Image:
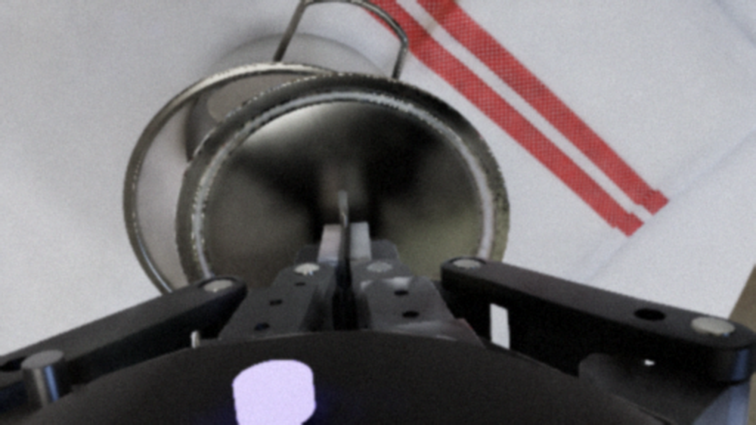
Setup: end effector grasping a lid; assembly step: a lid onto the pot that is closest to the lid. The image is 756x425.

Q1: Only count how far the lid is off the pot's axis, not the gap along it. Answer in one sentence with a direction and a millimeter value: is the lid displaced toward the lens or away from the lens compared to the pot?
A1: It is displaced 2.7 mm away from the lens.
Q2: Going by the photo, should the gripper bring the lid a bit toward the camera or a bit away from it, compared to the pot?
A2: A bit toward the camera, 2.7 mm.
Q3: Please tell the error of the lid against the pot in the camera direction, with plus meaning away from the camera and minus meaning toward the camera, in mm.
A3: +2.7 mm
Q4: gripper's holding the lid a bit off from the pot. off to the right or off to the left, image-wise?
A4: to the right
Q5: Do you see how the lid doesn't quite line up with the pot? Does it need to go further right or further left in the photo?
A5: It needs to go further left.
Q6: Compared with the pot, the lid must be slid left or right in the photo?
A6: Left
